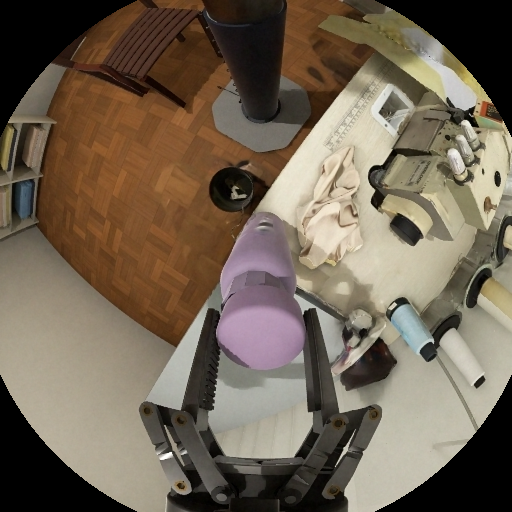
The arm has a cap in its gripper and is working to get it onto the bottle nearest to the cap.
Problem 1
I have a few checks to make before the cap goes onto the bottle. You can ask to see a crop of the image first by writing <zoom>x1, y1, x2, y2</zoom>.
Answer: <zoom>190, 260, 340, 410</zoom>
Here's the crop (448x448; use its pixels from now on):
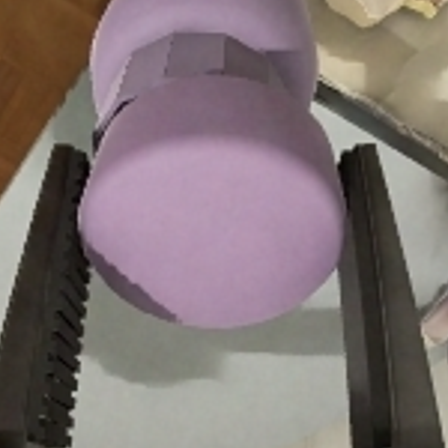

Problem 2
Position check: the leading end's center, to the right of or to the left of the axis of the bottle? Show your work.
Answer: Leading end at (215, 174), bottle at (192, 164)
Gap along the axis ≈ 3.2 mm
Pushed straight on, it lands at (216, 165)
Its miss has a component of 24.3 px to the right
Scale that way ≈ 4.16 px/mm
Offset = 24.3 / 4.16 = 5.8 mm
Answer: right

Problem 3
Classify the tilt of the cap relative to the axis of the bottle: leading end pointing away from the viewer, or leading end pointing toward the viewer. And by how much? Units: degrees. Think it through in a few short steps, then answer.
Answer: If it were straight, the cap would be seen about 41° from end-on
It's seen about 39° from end-on
Its rear end leans 41 - 39 = 2° toward the viewer, so its leading end points away from the viewer
Answer: away, 2 deg
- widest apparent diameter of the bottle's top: 202 px
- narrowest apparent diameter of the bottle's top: 154 px
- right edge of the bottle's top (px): (294, 172)
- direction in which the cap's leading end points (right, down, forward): [0.05, -0.34, 0.94]
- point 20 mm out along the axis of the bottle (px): (184, 222)
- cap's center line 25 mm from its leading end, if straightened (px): (209, 252)
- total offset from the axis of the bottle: 5.8 mm
